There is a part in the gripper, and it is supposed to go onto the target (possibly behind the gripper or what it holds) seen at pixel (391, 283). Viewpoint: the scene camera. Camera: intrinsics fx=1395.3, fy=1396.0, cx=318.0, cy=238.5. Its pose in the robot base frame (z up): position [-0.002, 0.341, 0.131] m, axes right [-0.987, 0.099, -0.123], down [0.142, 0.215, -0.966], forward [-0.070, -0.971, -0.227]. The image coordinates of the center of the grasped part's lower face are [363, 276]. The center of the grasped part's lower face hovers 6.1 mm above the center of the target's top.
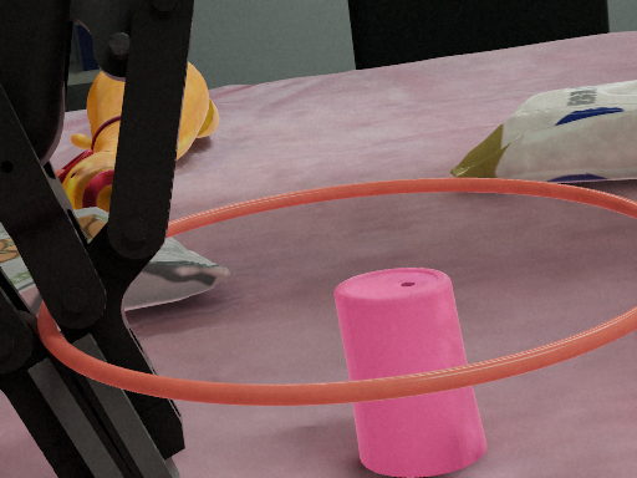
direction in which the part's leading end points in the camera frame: [0.11, 0.95, 0.28]
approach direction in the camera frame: [0.12, 0.97, 0.23]
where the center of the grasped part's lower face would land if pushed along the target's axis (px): [366, 302]
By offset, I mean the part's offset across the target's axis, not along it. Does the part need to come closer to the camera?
No.
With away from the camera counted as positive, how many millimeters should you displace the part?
14.0 mm
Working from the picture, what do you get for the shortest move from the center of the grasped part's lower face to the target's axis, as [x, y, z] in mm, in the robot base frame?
[-8.0, -13.2, 0.0]
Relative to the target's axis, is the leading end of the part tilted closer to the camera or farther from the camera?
farther
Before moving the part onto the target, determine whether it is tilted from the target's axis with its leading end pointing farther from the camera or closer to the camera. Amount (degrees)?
farther, 3°
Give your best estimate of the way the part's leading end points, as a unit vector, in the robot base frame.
[0.01, -0.06, -1.00]
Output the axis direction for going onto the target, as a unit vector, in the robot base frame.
[0.00, 0.00, -1.00]
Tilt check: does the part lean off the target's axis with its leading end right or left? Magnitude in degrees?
left, 1°
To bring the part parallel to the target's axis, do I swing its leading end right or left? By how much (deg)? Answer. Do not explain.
right, 1°
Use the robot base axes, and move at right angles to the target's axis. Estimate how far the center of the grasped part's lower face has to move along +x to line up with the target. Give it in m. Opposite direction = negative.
-0.0080
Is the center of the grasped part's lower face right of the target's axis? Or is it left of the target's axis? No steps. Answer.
left
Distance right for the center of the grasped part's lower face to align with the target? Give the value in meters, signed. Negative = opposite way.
0.0065
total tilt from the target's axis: 3°
